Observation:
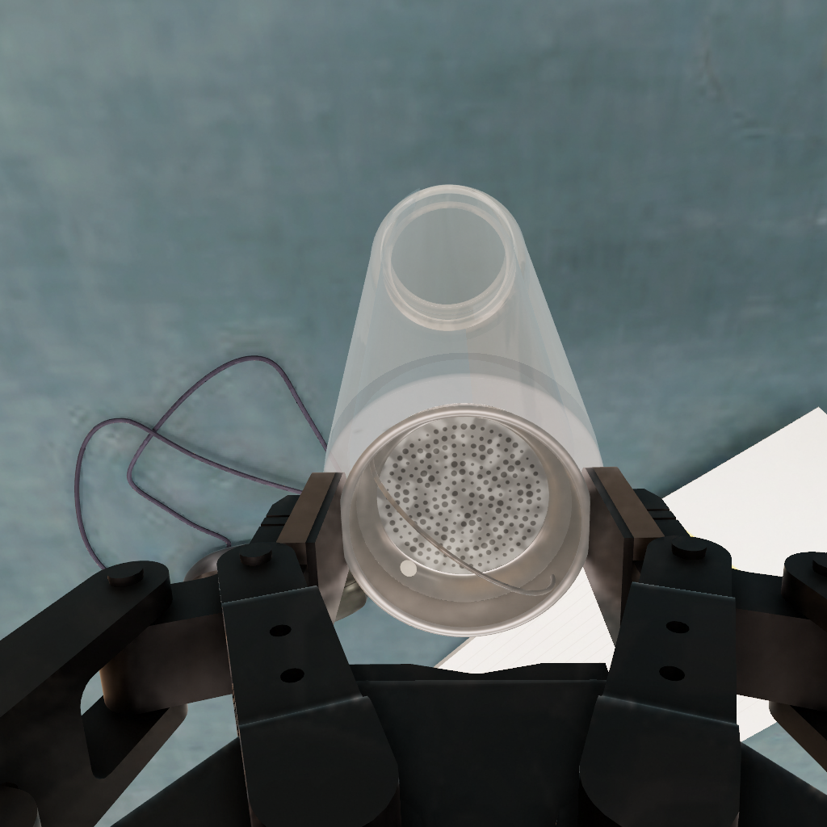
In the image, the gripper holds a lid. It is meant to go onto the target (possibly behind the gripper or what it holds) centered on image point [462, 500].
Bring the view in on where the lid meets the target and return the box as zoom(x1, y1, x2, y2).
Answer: zoom(220, 120, 730, 630)
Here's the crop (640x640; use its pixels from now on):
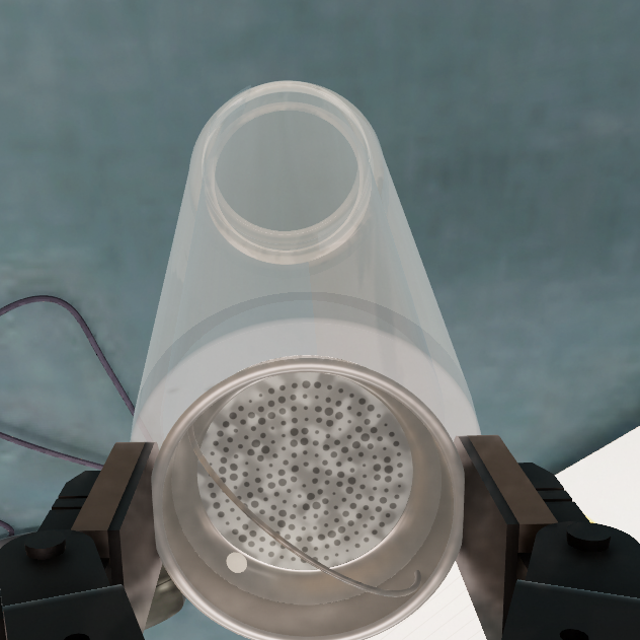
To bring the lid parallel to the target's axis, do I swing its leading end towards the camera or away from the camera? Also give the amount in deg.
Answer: Towards, 12.6°
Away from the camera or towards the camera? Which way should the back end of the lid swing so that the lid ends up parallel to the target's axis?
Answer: Away
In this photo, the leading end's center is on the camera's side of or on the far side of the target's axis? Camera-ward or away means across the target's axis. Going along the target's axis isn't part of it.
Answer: Camera's side
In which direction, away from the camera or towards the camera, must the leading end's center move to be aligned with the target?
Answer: Away
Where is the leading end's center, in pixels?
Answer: (304, 473)
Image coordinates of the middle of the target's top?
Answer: (304, 477)
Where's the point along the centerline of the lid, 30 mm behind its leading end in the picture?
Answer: (309, 558)
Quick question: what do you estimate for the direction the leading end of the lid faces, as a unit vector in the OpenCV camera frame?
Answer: [0.04, -0.30, 0.95]
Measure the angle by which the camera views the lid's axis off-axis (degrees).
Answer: 24.1°
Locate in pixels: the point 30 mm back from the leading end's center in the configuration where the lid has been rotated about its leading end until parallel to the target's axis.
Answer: (311, 595)
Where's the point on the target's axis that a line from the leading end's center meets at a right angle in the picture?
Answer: (306, 499)
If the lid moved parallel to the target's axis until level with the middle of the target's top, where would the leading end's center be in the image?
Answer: (303, 451)
